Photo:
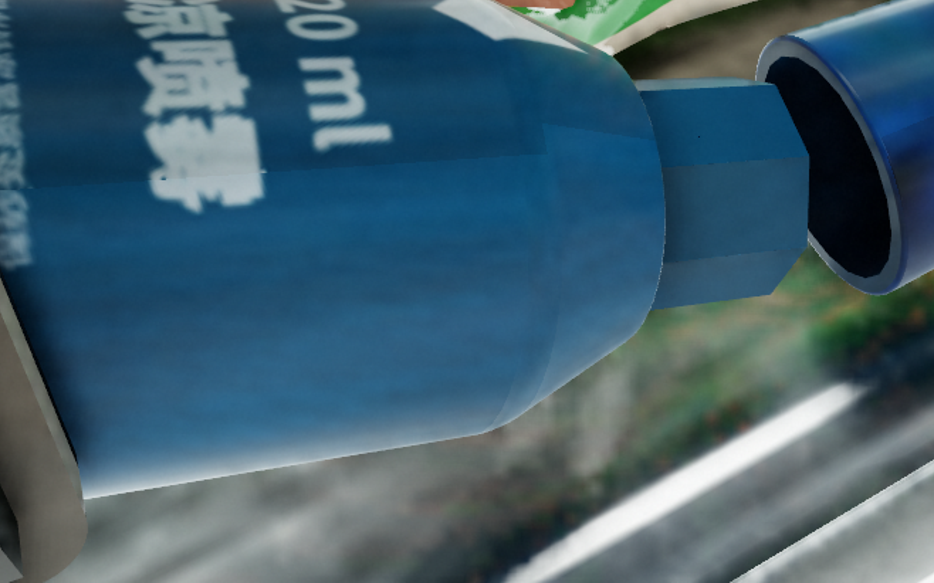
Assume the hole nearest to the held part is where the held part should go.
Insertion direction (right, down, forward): [0.89, -0.35, 0.28]
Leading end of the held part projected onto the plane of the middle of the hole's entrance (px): [810, 157]

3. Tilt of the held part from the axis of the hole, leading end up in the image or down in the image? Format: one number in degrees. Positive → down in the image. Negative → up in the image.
15

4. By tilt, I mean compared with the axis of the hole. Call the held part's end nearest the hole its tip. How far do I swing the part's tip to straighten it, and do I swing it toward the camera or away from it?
13°, toward the camera

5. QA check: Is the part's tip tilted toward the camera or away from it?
The tip is tilted 13° away from the camera.
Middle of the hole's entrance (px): [823, 167]

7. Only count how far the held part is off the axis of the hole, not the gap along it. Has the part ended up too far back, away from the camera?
Yes
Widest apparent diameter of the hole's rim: 236 px
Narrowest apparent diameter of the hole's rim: 92 px
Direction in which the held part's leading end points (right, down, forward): [0.89, -0.05, 0.45]
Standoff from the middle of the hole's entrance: 7.5 mm
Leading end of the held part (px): [749, 183]
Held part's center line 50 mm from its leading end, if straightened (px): [292, 375]
